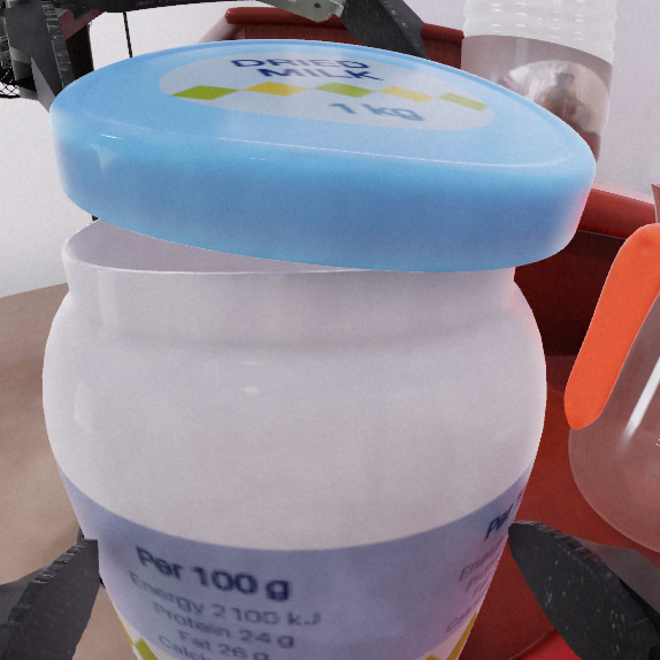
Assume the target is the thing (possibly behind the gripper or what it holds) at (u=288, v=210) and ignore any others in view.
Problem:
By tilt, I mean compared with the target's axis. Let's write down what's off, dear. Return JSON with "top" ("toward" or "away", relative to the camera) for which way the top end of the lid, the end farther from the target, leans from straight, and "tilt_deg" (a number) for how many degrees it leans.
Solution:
{"top": "toward", "tilt_deg": 15.6}

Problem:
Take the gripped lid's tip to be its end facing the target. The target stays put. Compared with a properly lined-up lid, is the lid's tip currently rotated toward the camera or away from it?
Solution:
The tip is rotated 15.6° away from the camera.

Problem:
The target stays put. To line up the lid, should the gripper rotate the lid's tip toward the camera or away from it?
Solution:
Rotate the tip 15.6° toward the camera.

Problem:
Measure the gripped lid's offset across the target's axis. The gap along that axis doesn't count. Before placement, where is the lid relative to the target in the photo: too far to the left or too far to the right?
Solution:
It's too far to the right.

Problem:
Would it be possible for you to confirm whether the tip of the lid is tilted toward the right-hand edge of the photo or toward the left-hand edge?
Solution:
It is tilted toward the left-hand edge.

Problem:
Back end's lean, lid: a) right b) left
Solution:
a

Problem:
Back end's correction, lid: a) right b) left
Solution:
b

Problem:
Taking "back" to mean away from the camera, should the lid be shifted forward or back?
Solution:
back
